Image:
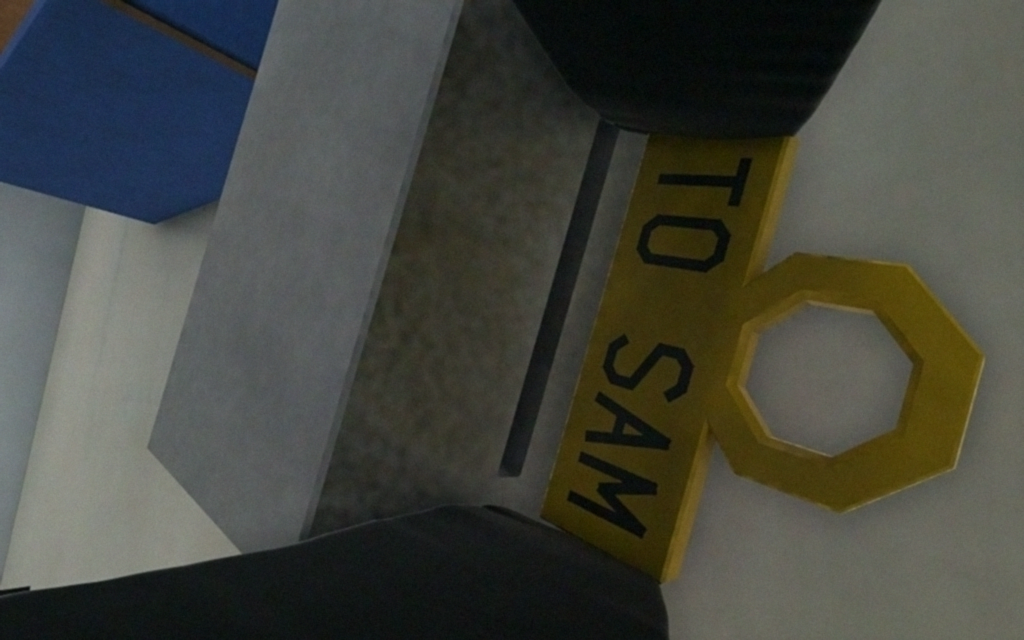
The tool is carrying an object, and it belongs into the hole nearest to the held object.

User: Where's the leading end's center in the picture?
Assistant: (601, 323)
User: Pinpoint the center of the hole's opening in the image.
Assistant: (561, 294)
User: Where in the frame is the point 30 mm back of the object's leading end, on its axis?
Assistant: (873, 389)
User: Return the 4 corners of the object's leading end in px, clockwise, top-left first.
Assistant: (647, 130), (661, 143), (556, 512), (537, 514)
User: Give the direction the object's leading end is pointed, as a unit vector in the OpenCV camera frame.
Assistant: [-0.73, -0.20, 0.66]
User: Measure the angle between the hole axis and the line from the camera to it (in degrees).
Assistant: 53°
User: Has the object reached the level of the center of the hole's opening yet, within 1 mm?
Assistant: no
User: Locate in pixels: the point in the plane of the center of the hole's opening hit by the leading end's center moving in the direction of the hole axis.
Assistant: (555, 312)
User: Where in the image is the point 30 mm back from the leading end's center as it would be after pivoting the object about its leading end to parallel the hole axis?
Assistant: (873, 391)
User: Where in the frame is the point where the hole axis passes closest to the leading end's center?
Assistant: (607, 304)
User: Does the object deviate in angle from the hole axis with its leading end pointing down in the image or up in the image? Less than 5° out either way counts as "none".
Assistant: none
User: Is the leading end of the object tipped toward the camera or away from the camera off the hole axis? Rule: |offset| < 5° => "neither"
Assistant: neither
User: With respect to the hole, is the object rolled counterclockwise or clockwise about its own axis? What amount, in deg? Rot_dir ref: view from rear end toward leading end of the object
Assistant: 0°
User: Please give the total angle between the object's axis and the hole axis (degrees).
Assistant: 0°
